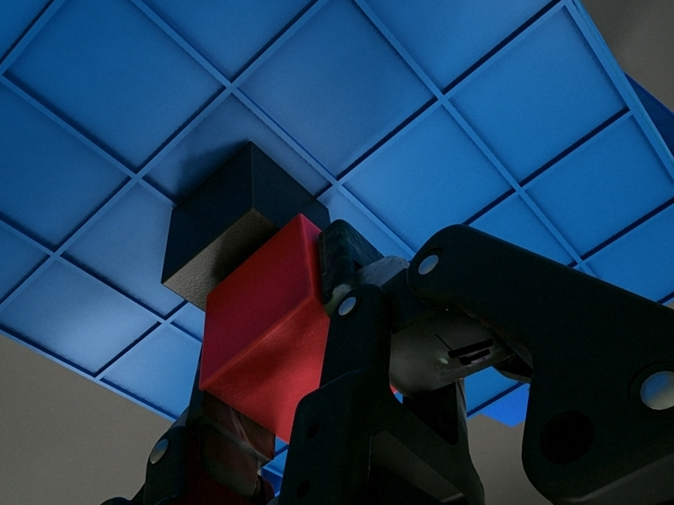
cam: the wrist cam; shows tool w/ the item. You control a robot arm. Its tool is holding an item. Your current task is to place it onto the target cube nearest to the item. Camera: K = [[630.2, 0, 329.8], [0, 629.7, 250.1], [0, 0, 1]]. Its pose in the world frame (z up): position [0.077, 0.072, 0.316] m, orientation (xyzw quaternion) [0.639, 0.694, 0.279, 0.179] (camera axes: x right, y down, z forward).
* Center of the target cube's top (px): (252, 282)
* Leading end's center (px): (298, 291)
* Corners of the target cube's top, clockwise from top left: (158, 284), (251, 205), (343, 280), (253, 345)
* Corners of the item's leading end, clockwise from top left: (205, 294), (300, 211), (388, 288), (297, 360)
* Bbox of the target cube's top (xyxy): [158, 205, 343, 345]
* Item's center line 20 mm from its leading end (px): (304, 340)
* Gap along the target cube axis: 3.7 mm
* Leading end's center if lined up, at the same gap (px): (252, 291)
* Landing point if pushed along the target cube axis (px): (297, 282)
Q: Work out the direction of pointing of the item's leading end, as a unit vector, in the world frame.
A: [0.10, 0.01, -1.00]
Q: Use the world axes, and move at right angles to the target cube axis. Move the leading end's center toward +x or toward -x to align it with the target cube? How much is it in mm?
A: 0.1 mm +x
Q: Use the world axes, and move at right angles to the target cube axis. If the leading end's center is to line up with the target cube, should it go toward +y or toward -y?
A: -y
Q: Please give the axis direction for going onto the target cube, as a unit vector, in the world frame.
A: [0.00, 0.00, -1.00]
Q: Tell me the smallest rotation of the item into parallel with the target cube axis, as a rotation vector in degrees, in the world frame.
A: [0, 6, 0]
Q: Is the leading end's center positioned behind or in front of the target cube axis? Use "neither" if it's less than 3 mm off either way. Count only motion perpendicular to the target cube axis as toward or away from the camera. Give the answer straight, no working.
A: neither
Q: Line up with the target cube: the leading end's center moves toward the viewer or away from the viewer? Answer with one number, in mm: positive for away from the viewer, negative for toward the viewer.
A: -1.3
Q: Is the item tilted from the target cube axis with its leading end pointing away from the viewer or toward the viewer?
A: Away
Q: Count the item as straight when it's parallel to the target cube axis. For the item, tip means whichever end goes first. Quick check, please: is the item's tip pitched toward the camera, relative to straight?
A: No
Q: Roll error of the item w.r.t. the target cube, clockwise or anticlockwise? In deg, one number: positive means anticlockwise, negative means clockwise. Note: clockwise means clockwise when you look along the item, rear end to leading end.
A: 1
